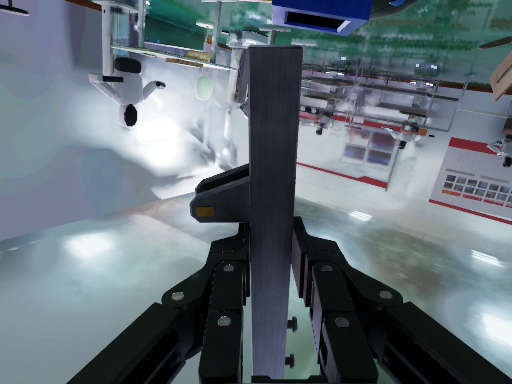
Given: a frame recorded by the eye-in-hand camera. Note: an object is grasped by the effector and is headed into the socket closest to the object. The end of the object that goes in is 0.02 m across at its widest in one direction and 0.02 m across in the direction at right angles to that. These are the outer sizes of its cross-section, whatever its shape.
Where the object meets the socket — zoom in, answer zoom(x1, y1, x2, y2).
zoom(90, 0, 370, 280)
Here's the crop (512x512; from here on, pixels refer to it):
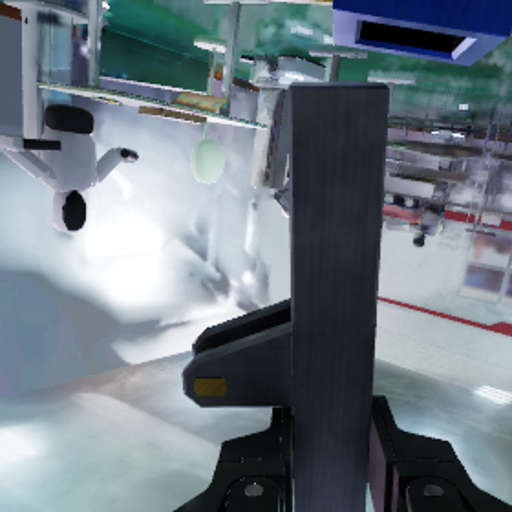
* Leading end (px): (336, 83)
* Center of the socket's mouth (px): (410, 41)
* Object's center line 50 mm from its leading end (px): (331, 305)
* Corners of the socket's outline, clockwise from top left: (360, 20), (473, 38), (451, 58), (356, 43)
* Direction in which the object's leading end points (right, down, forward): [0.00, -0.89, -0.46]
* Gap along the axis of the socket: 9.9 mm
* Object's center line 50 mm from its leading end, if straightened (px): (299, 313)
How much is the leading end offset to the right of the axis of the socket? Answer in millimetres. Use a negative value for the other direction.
-13.5
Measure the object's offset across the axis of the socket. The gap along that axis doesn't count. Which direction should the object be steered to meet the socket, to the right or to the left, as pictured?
It should be steered to the right.
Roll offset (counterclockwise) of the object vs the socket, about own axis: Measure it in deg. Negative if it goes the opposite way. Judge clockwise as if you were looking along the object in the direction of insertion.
-4.1
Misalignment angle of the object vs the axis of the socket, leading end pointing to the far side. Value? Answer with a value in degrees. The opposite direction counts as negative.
-9.6
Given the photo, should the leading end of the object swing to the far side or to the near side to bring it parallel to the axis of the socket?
Far side
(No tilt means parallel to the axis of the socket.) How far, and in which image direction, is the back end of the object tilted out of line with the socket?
8.2° to the right
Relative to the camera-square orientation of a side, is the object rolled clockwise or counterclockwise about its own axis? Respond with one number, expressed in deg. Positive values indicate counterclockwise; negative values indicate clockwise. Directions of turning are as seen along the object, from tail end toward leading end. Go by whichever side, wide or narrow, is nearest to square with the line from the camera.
-3.2
